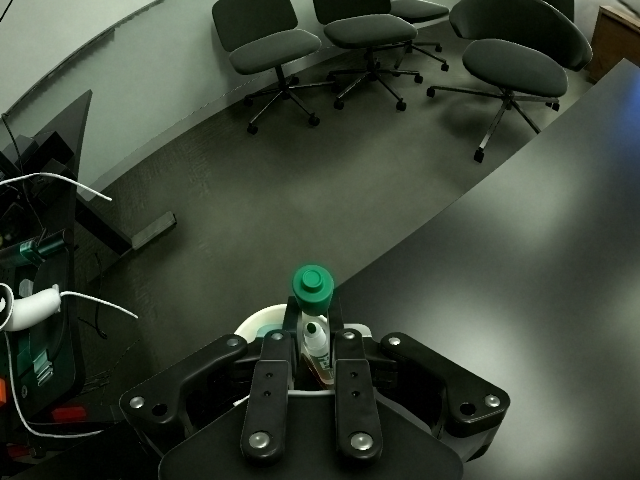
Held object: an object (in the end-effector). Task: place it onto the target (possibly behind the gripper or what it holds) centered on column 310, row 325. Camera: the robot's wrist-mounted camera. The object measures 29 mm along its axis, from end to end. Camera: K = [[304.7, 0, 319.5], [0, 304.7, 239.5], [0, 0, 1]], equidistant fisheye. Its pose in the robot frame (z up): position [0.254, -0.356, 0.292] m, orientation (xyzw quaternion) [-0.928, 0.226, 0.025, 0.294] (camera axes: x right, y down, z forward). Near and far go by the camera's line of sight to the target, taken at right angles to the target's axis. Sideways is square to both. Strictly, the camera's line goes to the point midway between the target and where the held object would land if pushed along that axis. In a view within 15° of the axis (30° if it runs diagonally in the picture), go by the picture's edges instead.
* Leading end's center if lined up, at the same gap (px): x=299, y=309

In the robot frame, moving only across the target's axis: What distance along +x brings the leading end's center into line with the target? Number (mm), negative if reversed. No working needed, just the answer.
-8.6
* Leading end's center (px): x=313, y=301
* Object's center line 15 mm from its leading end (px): x=312, y=289

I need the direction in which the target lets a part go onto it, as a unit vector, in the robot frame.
[0.00, 0.00, -1.00]
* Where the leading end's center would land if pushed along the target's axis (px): x=322, y=318

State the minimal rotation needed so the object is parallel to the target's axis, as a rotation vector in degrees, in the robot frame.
[-3, -9, 0]
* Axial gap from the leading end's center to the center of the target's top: 27.3 mm

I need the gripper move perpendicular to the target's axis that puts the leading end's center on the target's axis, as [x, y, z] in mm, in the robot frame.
[-8.6, -0.6, 0.0]
